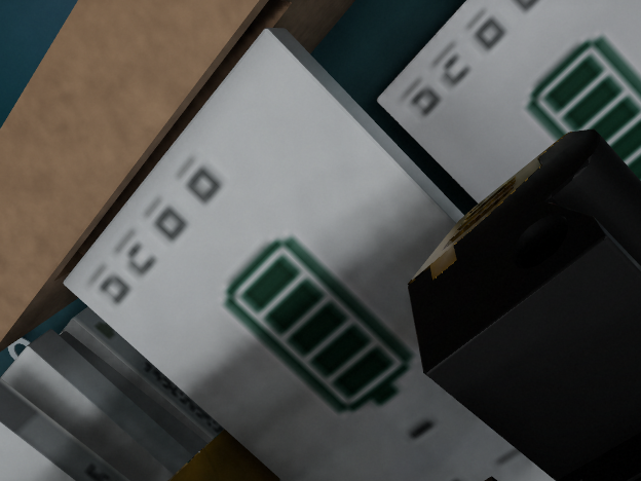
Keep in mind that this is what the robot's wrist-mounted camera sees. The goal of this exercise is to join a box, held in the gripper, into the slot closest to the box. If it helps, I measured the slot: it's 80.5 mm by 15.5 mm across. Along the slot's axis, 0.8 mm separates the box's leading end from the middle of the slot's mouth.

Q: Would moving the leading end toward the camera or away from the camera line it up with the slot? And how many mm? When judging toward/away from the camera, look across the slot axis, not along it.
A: toward, 4.4 mm
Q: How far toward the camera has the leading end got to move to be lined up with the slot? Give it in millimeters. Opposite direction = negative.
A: 4.4
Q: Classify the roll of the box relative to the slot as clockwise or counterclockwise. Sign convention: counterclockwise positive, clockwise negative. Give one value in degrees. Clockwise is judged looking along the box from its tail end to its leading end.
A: 0
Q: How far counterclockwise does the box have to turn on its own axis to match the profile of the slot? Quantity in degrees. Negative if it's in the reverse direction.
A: 0
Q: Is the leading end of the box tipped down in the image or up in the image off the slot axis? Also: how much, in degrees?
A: 0 deg
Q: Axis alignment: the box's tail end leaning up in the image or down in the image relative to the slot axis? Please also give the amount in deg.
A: 0 deg
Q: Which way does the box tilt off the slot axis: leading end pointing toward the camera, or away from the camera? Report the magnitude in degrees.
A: 0 deg
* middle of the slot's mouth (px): (163, 152)
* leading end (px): (164, 164)
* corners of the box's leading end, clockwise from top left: (265, 25), (284, 26), (90, 264), (60, 283)
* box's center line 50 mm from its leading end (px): (323, 317)
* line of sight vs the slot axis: 78 deg
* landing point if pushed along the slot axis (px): (161, 161)
